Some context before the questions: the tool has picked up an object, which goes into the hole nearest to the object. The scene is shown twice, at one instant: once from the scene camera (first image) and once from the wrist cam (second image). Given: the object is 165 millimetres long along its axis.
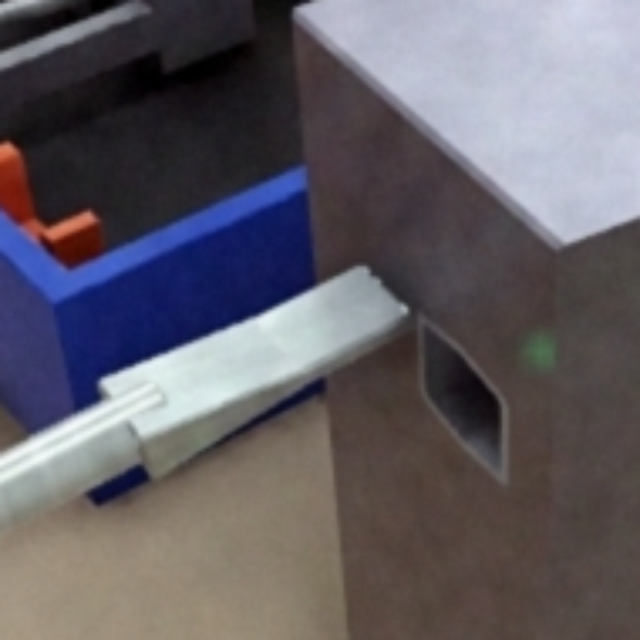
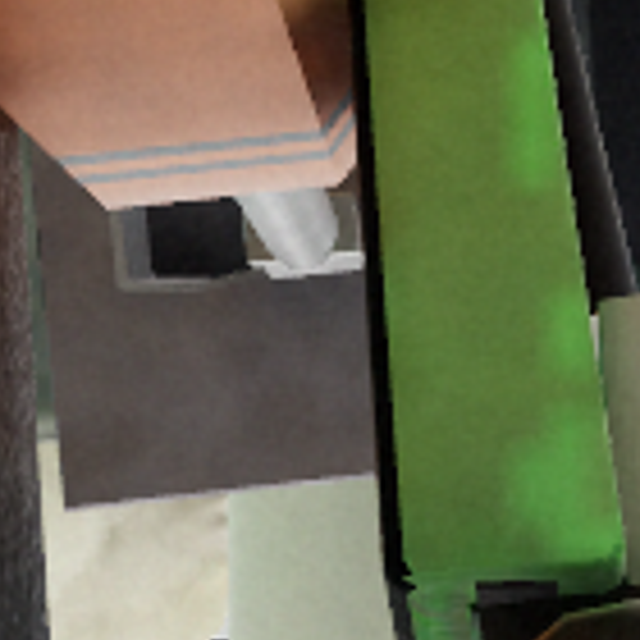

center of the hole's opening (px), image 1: (461, 398)
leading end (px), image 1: (389, 295)
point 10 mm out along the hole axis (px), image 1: (357, 440)
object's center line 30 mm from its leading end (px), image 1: (81, 452)
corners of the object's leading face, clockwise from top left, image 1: (361, 260), (414, 312), (418, 330), (365, 278)
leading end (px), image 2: (317, 263)
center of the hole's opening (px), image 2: (192, 229)
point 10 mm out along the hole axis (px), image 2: (184, 229)
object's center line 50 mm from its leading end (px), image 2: (279, 187)
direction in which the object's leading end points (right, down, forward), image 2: [0.02, 0.20, 0.98]
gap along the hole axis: 0.6 mm
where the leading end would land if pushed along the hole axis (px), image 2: (318, 263)
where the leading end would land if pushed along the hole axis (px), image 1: (396, 292)

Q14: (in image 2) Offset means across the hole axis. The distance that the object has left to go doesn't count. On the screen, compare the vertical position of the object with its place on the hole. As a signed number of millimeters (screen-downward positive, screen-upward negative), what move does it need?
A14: -3.0 mm

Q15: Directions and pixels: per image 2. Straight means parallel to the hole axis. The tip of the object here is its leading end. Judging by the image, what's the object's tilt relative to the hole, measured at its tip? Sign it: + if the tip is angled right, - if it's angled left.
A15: 2°

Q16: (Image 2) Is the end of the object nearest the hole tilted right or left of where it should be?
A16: right

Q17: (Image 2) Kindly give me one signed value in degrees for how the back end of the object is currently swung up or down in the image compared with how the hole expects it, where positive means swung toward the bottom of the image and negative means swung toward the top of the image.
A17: -7°

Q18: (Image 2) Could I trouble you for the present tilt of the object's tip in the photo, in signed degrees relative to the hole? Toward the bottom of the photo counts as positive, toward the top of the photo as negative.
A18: +7°

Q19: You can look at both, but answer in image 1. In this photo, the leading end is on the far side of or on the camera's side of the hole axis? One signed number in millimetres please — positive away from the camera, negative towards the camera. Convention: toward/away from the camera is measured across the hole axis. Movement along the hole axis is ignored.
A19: 5.2

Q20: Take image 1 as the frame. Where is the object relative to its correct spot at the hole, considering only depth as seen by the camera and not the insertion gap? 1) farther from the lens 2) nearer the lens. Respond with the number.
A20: 1

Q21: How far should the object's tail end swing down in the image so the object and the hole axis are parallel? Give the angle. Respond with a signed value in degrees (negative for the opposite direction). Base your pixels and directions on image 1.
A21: -6

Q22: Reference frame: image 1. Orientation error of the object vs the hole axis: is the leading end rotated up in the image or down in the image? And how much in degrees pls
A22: up, 6 deg
